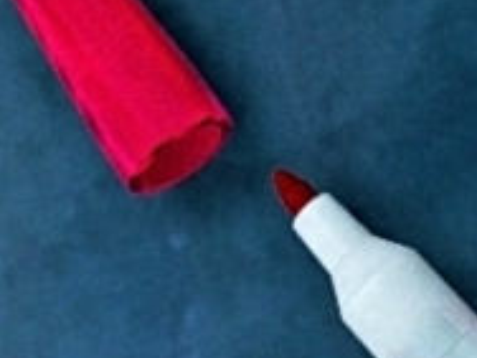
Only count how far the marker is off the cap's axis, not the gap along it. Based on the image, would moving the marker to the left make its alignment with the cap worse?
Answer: No
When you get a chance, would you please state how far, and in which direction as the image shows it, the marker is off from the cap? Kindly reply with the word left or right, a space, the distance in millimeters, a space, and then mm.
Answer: right 8.9 mm
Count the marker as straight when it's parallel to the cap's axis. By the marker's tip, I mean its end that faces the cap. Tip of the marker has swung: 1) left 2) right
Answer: 1
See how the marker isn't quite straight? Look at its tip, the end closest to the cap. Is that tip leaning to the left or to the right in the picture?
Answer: Left
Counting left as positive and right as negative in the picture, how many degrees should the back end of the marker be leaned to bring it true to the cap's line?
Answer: 6°
